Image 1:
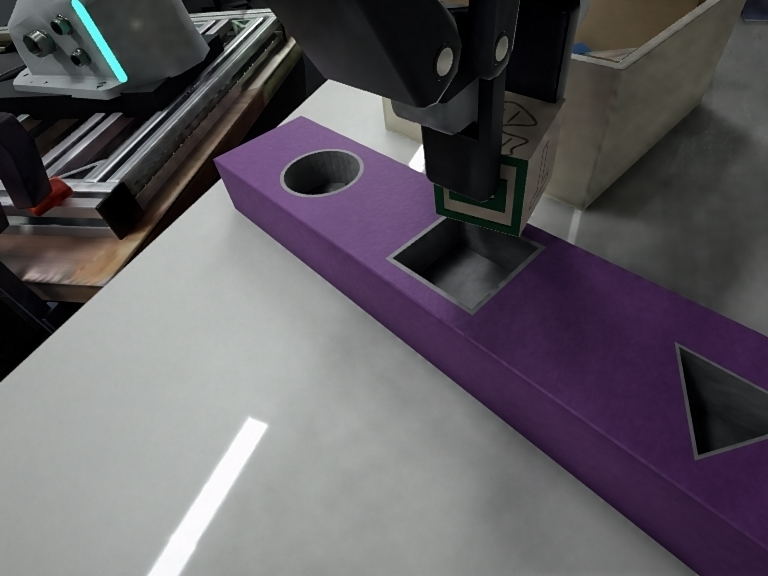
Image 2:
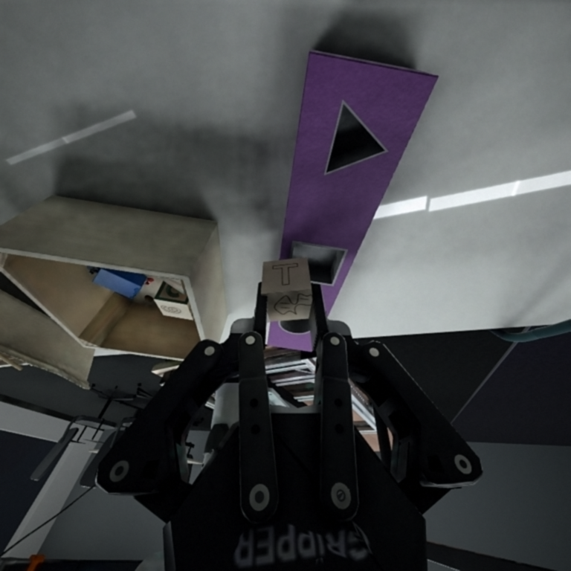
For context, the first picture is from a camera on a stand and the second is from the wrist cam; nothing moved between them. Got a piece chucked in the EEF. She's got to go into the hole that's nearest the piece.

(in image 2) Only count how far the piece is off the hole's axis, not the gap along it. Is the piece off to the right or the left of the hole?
It's off to the left.
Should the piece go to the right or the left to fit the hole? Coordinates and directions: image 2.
It should go to the right.
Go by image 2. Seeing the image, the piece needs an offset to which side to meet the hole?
The right
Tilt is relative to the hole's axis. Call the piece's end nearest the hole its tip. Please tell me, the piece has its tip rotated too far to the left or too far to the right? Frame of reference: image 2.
Too far to the left.
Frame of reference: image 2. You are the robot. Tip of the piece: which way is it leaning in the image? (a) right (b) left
b
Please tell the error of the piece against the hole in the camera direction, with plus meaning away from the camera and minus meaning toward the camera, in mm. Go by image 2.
+0.7 mm
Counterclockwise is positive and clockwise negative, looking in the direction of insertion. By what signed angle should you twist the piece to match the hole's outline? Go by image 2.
-15°
